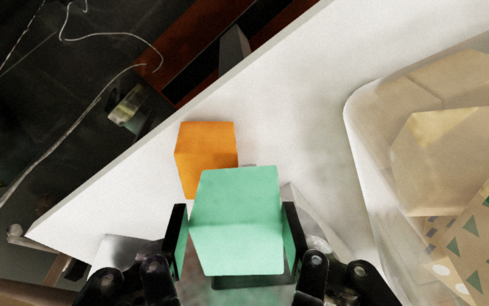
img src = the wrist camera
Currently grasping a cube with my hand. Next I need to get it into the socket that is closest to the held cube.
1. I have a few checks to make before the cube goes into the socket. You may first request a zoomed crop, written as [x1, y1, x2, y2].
[140, 126, 320, 306]
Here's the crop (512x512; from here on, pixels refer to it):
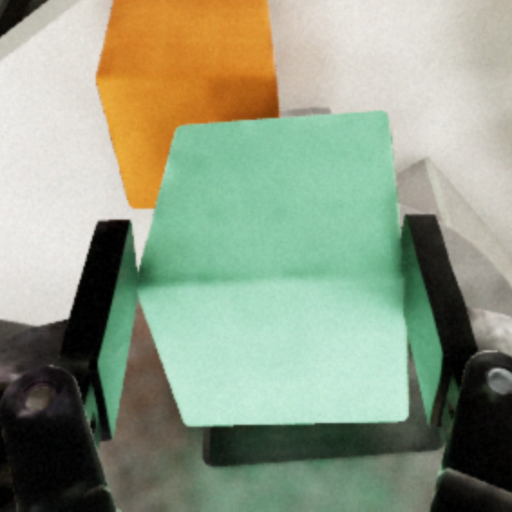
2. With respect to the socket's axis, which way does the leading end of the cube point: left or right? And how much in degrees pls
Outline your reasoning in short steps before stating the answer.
Leading end at [298, 333]
50 mm back along its center line: [271, 217]
If it were straight, that would be at [285, 217]
The difference has a component of 14.8 px left
At about 4.04 px/mm, that's 14.8 / 4.04 = 3.7 mm
Its back end leans asin(3.7 / 50) = 4° that way, so its leading end points right
Final answer: 4° right
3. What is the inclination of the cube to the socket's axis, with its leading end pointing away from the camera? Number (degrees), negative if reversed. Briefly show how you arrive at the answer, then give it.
Leading end at [298, 333]
50 mm back along its center line: [271, 217]
If it were straight, that would be at [285, 217]
The difference has a component of 1.4 px farther from the camera
At about 3.08 px/mm, that's 1.4 / 3.08 = 0.5 mm
Its back end leans asin(0.5 / 50) = 1° that way, so its leading end points closer to the camera
Final answer: -1
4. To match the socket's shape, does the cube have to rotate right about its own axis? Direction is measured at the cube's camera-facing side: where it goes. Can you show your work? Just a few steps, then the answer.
Across its leading end, its midline runs from [199, 337] to [400, 329]
Matched to the socket, that would run from [198, 345] to [399, 321]
So it's rolled about 5° left
Final answer: yes
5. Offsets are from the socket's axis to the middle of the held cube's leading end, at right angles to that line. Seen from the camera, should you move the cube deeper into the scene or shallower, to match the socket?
Shallower
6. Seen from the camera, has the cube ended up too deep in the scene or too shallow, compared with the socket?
Too deep
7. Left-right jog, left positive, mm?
-4.8 mm
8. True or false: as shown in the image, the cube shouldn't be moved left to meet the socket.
True
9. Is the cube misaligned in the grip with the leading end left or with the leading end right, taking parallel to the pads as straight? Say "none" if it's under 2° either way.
right
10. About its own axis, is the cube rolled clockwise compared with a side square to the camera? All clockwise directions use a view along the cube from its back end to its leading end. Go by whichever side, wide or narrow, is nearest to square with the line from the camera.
yes
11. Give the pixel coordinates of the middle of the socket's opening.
[317, 353]
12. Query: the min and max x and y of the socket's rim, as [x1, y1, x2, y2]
[200, 261, 449, 468]
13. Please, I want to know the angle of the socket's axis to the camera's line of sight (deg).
31
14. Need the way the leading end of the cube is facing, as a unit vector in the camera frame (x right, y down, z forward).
[0.14, 0.79, 0.60]
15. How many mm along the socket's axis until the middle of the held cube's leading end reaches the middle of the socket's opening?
5.3 mm
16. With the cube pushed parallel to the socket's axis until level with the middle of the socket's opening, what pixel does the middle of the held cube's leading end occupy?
[299, 344]
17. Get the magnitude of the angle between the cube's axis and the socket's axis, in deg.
4
